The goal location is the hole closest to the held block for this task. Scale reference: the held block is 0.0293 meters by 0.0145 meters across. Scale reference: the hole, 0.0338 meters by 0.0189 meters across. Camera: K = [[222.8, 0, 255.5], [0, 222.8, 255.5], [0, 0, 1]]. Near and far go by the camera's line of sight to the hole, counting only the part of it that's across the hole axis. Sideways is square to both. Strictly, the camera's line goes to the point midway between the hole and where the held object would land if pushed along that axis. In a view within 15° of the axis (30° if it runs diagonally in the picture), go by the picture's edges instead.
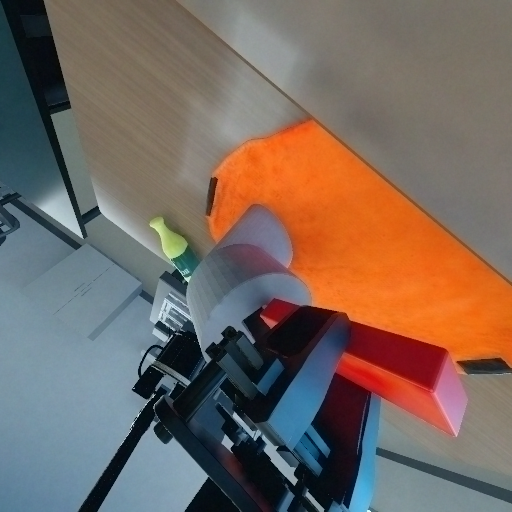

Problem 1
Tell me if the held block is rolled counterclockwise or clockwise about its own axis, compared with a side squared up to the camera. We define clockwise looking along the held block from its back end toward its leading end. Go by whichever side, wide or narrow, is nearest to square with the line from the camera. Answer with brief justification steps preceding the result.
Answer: Across its leading end, its midline runs from (271, 330) to (285, 312)
Square to the camera, that would run from (274, 332) to (282, 309)
So it's rolled about 22° clockwise
Final answer: clockwise
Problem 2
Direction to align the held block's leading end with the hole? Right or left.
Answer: left
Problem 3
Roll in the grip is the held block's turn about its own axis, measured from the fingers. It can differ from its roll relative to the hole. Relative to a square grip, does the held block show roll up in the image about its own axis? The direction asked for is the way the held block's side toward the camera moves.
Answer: no
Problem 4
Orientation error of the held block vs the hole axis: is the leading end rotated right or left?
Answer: left
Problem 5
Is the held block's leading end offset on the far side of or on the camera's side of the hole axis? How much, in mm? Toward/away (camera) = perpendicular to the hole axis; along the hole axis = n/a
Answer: camera's side, 4.7 mm
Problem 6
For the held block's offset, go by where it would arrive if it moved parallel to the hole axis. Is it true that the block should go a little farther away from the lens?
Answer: Yes
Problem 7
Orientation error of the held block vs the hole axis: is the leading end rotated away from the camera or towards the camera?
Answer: away
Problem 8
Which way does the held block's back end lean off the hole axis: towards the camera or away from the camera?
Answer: towards
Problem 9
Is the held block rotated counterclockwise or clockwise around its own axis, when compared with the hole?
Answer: counterclockwise
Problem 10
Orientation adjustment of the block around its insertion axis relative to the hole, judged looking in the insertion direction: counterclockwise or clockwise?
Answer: clockwise
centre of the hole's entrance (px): (262, 327)
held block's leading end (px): (278, 320)
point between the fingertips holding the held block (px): (348, 342)
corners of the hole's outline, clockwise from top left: (240, 321), (265, 303), (282, 333), (260, 349)
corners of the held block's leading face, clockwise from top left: (273, 296), (296, 326), (283, 344), (258, 314)
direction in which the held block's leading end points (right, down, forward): [-0.53, -0.02, 0.85]
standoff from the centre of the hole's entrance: 7.4 mm
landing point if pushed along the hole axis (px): (272, 313)
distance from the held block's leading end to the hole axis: 11.8 mm
